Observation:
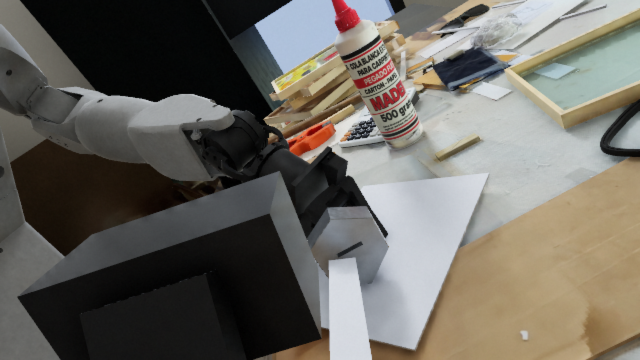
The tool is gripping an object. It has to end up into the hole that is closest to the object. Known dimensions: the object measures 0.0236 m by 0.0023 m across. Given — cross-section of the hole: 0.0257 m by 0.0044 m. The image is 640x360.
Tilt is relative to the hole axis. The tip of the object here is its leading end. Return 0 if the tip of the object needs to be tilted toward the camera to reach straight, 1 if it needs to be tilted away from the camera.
0

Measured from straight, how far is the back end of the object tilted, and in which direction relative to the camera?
11°, toward the camera

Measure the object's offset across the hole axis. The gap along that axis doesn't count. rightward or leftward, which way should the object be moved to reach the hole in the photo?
rightward

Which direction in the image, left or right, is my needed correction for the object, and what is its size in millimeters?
Right, 9.1 mm

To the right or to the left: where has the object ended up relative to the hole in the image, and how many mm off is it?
To the left, 9.1 mm

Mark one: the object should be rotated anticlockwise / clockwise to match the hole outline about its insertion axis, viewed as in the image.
anticlockwise

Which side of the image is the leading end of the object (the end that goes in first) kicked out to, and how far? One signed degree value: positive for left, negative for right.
-5°
